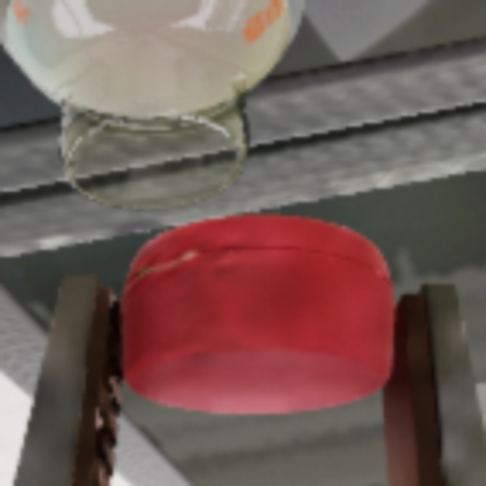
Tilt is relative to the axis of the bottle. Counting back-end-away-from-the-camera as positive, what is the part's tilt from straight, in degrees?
5 degrees
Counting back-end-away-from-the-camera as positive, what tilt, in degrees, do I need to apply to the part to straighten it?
-5 degrees
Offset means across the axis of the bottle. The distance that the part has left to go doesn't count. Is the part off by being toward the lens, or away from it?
Toward the lens, 4 mm.
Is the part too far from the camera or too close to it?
Too close to the camera, by 4 mm.
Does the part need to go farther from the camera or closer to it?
Farther from the camera, by 4 mm.
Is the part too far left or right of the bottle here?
right
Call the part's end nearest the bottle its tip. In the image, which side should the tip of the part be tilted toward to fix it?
Left
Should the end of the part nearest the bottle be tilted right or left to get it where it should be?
left
